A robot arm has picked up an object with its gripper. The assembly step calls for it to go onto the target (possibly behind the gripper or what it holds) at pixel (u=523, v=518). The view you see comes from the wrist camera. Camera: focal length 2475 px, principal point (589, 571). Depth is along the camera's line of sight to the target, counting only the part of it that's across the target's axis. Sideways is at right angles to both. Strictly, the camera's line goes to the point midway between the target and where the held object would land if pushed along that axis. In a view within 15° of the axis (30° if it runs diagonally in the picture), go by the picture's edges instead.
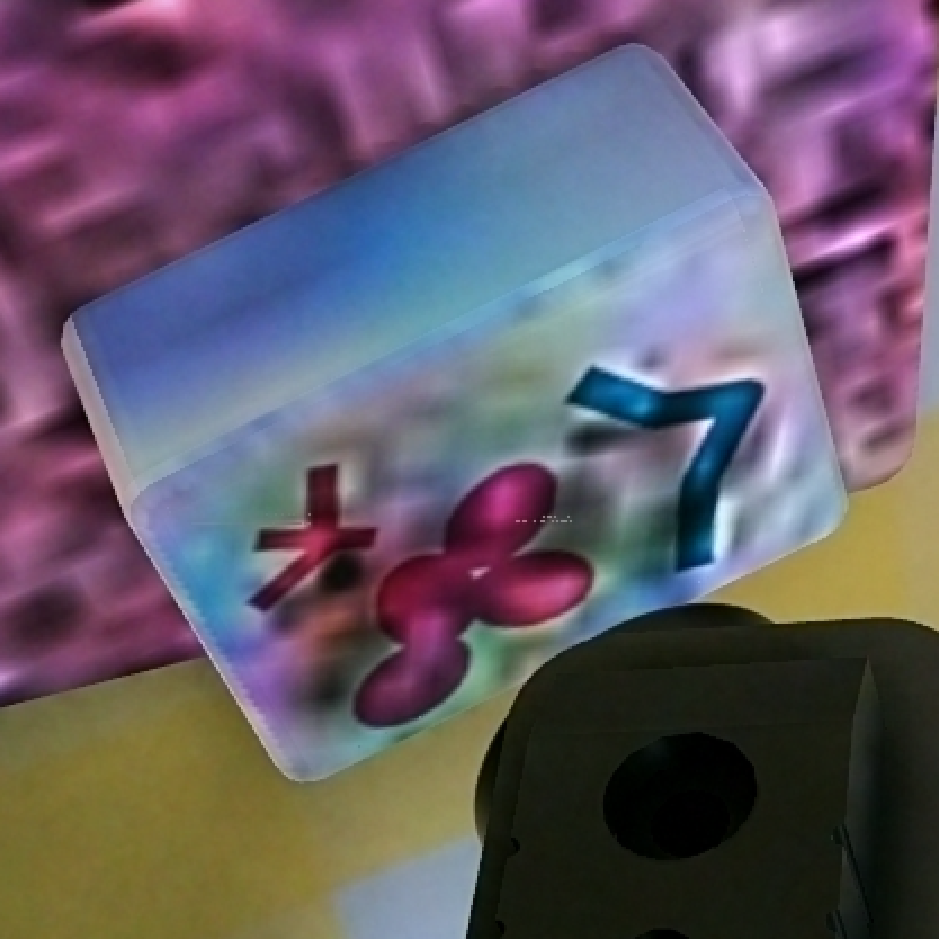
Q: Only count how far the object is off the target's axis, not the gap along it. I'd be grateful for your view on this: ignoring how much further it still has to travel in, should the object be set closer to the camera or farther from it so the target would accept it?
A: farther

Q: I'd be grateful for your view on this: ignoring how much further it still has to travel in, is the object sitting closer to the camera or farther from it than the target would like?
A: closer

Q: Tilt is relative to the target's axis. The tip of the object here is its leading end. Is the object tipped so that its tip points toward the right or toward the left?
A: Its tip points toward the left.

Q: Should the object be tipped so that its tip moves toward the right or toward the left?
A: Its tip should move toward the right.
